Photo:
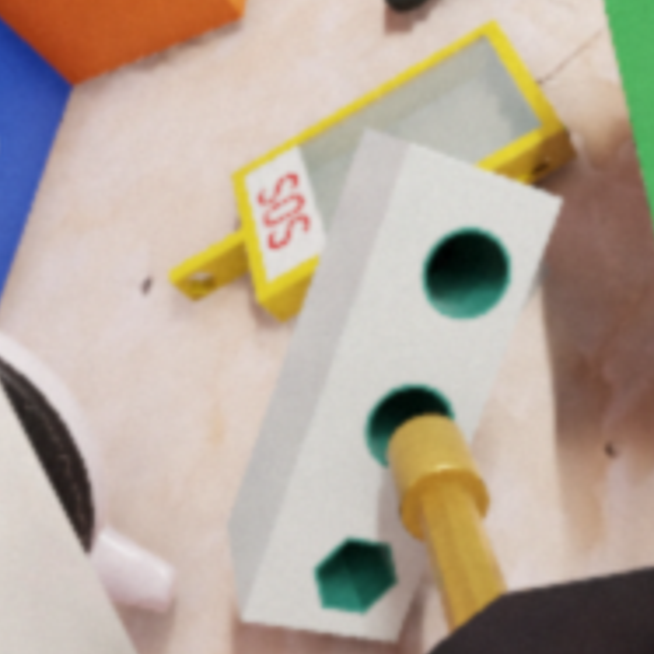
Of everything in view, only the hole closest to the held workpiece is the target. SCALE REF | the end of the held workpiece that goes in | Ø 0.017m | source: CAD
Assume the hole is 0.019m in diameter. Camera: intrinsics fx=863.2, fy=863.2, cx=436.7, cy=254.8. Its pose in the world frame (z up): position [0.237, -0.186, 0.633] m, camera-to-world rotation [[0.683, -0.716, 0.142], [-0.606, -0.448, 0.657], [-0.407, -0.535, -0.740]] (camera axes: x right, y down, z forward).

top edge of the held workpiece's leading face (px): [426, 411]
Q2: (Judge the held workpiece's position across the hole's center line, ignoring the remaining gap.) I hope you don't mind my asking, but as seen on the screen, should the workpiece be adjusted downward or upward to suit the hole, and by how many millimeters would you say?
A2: Downward, 1.6 mm
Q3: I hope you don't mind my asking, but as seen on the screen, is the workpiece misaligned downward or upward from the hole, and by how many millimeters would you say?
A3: Upward, 1.6 mm
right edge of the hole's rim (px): [450, 422]
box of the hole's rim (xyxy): [369, 388, 450, 467]
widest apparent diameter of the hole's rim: 85 px
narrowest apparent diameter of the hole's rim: 75 px
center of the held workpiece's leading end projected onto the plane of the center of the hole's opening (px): [408, 421]
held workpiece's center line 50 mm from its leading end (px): [479, 610]
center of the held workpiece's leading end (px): [425, 446]
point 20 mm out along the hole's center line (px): [437, 467]
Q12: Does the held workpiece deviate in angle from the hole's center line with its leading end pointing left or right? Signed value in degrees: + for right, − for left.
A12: 7
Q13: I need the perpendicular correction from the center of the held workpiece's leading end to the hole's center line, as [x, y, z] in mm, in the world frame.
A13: [-0.7, -0.6, -1.4]
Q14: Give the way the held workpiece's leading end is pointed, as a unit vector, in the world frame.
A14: [0.23, 0.86, -0.46]
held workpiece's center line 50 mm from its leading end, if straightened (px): [517, 582]
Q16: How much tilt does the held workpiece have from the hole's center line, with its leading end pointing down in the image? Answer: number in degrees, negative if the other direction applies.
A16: -5
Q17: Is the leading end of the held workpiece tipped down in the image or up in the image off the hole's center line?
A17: up
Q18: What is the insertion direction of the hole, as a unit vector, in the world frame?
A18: [0.08, 0.89, -0.45]
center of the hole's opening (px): [410, 427]
